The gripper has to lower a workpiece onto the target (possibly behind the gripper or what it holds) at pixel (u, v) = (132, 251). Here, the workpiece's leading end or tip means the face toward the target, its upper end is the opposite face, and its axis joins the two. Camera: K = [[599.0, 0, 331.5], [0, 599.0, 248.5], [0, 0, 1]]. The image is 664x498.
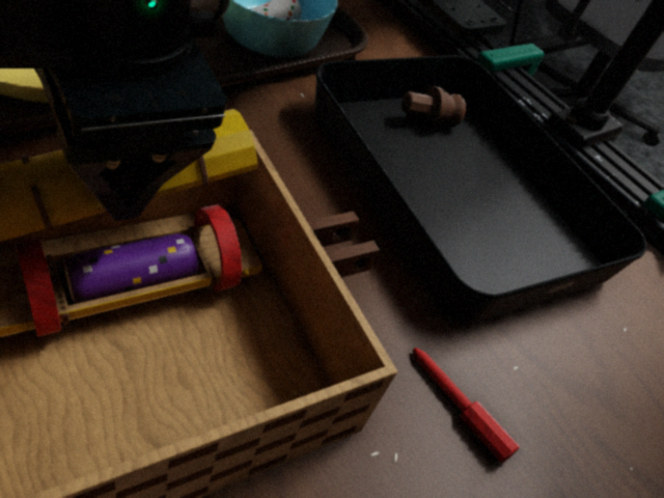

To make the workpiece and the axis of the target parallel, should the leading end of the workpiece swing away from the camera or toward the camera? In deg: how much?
Toward, 6.7°
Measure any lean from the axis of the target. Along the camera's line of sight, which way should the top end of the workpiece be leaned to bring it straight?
Away from the camera
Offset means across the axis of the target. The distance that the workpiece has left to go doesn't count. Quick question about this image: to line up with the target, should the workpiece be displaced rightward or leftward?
It should be displaced rightward.
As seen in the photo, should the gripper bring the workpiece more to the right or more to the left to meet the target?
It should bring it more to the right.
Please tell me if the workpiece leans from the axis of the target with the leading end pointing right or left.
Right
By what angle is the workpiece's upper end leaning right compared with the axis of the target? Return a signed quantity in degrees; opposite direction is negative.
-6.4
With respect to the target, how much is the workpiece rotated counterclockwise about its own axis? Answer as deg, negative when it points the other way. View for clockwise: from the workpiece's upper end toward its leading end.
1.4
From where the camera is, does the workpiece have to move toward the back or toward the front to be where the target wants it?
front
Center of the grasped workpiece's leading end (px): (119, 177)
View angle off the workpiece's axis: 40.8°
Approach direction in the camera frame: [-0.23, 0.65, 0.72]
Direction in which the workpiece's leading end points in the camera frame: [-0.15, 0.55, 0.82]
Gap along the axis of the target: 32.3 mm
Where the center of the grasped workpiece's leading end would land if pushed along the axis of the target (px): (120, 216)
